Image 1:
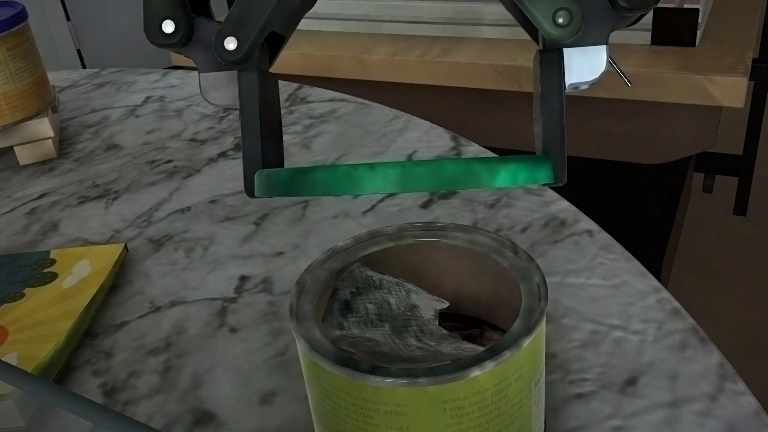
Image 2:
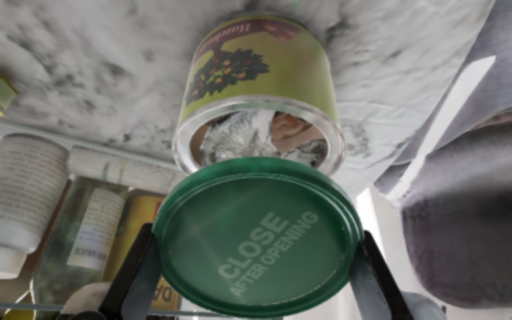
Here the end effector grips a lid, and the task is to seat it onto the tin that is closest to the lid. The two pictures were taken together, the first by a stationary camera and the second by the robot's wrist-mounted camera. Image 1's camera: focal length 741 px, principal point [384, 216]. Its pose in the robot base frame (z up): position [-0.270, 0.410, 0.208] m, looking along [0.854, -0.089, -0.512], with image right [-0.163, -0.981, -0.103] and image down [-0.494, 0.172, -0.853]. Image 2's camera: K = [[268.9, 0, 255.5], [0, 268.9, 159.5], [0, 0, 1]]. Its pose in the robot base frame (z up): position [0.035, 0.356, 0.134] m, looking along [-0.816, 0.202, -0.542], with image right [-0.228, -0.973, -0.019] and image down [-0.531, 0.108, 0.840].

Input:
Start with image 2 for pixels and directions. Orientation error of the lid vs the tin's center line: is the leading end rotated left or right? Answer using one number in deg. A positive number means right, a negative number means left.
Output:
-1
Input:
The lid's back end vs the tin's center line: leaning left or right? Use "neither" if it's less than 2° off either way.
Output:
neither
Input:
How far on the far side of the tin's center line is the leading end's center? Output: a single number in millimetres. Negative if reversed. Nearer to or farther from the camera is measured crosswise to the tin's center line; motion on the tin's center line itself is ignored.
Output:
4
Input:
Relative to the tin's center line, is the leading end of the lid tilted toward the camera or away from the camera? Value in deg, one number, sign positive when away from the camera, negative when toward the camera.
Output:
27
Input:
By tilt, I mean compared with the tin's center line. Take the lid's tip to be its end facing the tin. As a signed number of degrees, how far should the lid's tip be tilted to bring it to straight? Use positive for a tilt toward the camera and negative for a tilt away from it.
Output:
+27°
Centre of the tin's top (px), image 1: [416, 288]
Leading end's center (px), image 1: [404, 188]
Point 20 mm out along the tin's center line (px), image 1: [410, 238]
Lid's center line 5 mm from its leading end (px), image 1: [403, 171]
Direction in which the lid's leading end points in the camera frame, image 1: [0.05, 1.00, 0.06]
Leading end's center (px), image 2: [257, 245]
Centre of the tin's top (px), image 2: [258, 161]
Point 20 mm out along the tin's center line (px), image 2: [257, 198]
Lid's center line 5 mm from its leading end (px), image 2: [257, 254]
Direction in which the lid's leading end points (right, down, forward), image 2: [0.00, -0.50, 0.87]
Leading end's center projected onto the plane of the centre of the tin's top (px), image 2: [258, 165]
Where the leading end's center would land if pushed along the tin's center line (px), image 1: [415, 296]
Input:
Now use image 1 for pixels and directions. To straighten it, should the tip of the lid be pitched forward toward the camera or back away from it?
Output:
The tip should be pitched back away from the camera.
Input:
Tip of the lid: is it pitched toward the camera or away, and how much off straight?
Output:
Toward, 27°
